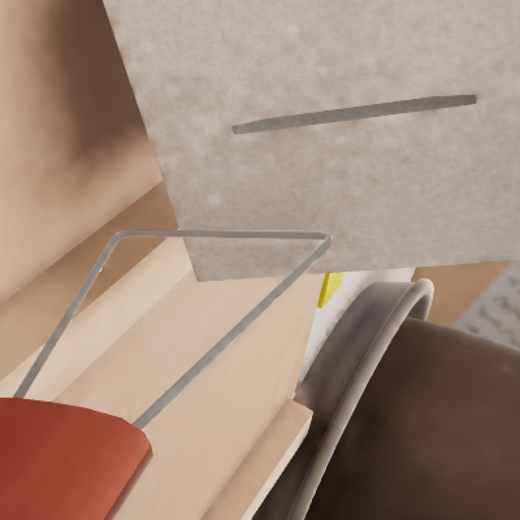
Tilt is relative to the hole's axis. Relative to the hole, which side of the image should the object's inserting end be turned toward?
Left
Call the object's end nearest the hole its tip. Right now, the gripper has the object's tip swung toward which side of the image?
Right
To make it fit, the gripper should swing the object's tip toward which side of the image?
Left
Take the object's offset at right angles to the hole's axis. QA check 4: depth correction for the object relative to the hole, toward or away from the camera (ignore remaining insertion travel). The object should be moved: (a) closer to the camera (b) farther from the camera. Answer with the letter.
a
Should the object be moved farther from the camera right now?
No
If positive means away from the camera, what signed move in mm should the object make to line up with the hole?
-18 mm
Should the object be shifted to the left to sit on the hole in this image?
No
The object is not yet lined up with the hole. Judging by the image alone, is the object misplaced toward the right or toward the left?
Toward the left
